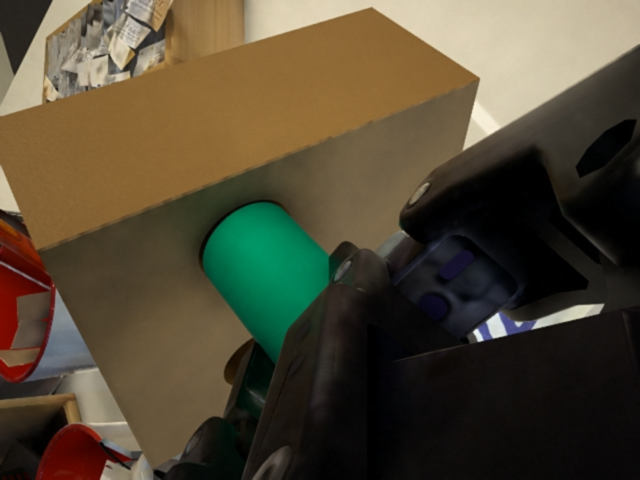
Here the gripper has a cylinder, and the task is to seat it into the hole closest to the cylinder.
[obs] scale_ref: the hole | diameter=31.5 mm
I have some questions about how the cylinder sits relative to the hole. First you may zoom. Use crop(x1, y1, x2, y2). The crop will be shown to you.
crop(150, 130, 350, 330)
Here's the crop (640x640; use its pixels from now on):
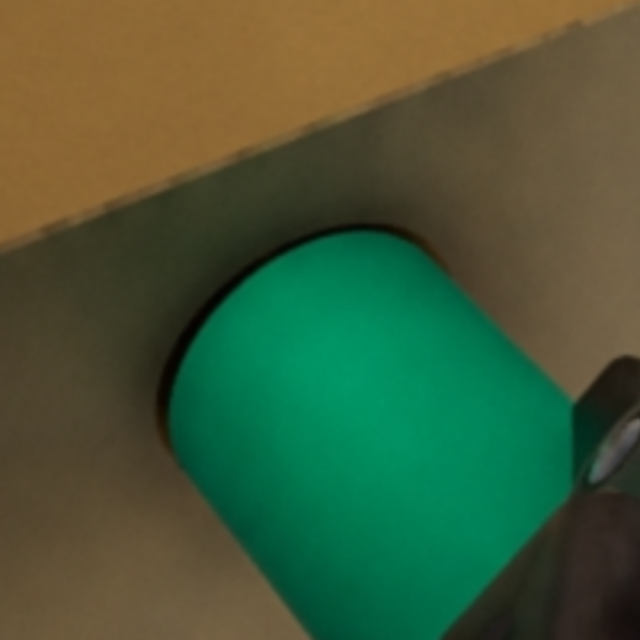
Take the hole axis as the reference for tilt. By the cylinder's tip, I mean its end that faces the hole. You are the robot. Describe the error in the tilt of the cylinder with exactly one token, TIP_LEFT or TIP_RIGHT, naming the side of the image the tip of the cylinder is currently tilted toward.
TIP_LEFT
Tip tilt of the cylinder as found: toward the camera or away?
As found, the tip is tilted 2° away from the camera.
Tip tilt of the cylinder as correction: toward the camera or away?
As correction, the tip should be tilted 2° toward the camera.
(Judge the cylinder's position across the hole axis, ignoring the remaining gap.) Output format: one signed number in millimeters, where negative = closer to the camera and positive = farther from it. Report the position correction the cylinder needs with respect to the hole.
2
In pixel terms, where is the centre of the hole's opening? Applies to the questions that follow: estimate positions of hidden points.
(310, 360)
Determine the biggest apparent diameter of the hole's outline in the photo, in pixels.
338 px
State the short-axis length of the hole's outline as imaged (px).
211 px
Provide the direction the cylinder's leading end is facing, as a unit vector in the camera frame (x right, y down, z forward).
[-0.59, -0.56, 0.58]
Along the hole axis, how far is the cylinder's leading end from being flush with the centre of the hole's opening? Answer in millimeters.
2 mm
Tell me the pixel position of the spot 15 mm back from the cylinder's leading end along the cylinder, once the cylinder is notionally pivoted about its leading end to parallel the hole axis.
(391, 474)
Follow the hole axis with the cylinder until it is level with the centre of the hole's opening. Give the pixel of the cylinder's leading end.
(298, 351)
